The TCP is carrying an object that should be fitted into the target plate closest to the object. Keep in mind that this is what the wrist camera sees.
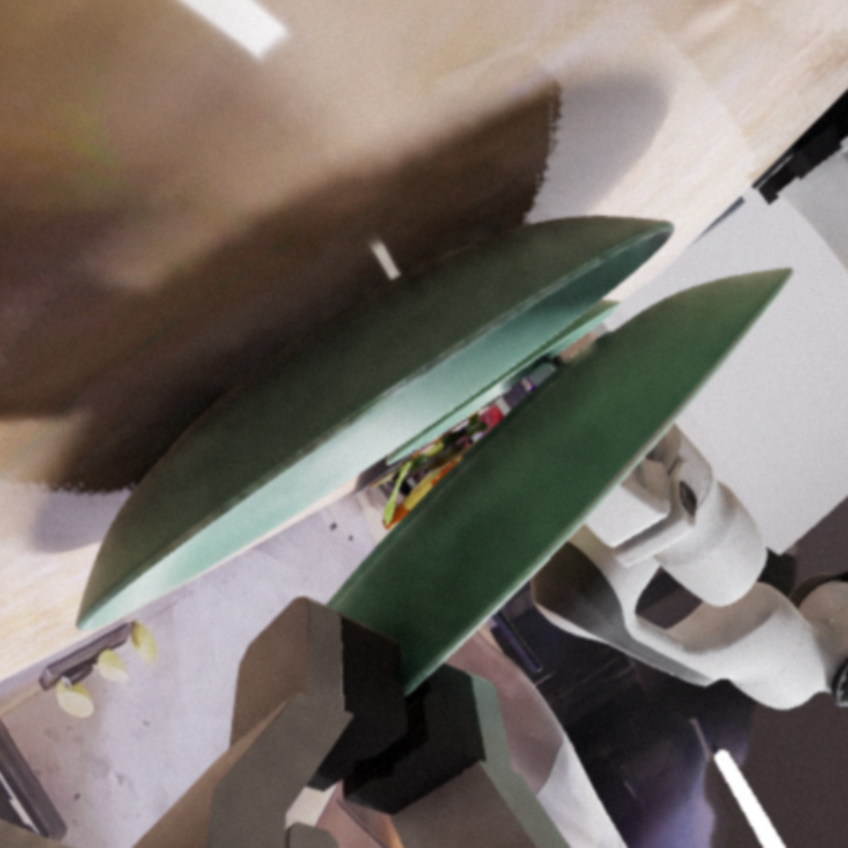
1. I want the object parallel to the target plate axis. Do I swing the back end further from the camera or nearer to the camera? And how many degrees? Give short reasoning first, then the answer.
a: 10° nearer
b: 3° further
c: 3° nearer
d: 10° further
If it were straight, the object would be seen about 94° from end-on
It's seen about 84° from end-on
Its back end leans 94 - 84 = 10° nearer to the camera, so its leading end points further from the camera
=> d
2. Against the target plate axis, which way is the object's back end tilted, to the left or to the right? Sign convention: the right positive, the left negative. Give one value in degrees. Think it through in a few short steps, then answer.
Leading end at (468, 500)
20 mm back along its center line: (527, 558)
If it were straight, that would be at (514, 568)
The difference has a component of 15.7 px to the right
At about 4.22 px/mm, that's 15.7 / 4.22 = 3.7 mm
Its back end leans asin(3.7 / 20) = 11° that way, so its leading end points to the left
=> +11
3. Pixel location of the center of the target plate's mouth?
(384, 440)
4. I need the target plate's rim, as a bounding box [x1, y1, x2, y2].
[87, 232, 665, 626]
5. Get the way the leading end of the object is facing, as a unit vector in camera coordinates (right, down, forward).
[-0.68, -0.67, 0.31]
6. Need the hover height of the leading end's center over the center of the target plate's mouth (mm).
23.7 mm
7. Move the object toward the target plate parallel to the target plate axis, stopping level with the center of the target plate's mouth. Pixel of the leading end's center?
(412, 418)
